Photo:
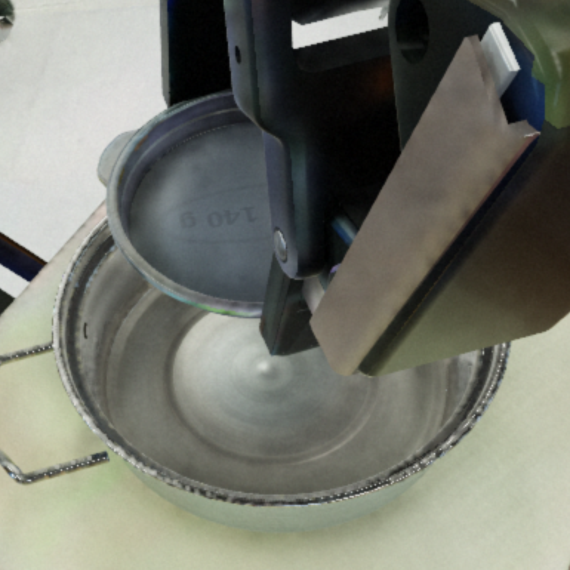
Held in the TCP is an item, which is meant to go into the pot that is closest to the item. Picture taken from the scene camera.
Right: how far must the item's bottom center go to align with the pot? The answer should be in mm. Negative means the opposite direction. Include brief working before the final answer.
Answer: Bottom at x=254, y=212, pot at x=266, y=299
Gap along the axis ≈ 10.5 mm
Pushed straight in, it lands at x=255, y=243
Its miss has a component of 10.4 px left
Scale that way ≈ 4.39 px/mm
Offset = 10.4 / 4.39 = 2.4 mm
So: 2.4
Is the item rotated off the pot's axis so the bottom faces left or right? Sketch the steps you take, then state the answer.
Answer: Bottom at x=254, y=212
10 mm back along its center line: x=255, y=182
If it were straight, that would be at x=253, y=180
The difference has a component of 2.5 px right
At about 4.67 px/mm, that's 2.5 / 4.67 = 0.5 mm
Its rear end leans asin(0.5 / 10) = 3° that way, so its bottom points left
So: left
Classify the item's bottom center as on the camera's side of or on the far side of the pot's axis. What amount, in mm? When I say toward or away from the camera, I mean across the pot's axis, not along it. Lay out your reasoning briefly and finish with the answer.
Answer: Bottom at x=254, y=212, pot at x=266, y=299
Gap along the axis ≈ 10.5 mm
Pushed straight in, it lands at x=255, y=243
Its miss has a component of 56.2 px away from the camera
Scale that way ≈ 3.27 px/mm
Offset = 56.2 / 3.27 = 17.2 mm
So: 17.2 mm to the far side
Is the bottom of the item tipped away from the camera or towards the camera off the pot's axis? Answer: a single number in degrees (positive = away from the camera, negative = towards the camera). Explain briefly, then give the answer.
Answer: If it were straight, the item would be seen about 45° from end-on
It's seen about 41° from end-on
Its rear end leans 45 - 41 = 4° towards the camera, so its bottom points away from the camera
So: 4
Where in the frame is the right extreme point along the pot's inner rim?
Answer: x=499, y=292
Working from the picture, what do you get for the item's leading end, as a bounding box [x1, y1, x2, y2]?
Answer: [126, 123, 389, 320]
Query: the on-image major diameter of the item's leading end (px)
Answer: 263
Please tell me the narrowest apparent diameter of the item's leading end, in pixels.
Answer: 197
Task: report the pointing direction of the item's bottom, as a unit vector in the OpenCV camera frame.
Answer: [0.14, 0.54, 0.83]
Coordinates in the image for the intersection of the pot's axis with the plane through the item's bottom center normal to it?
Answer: x=266, y=269
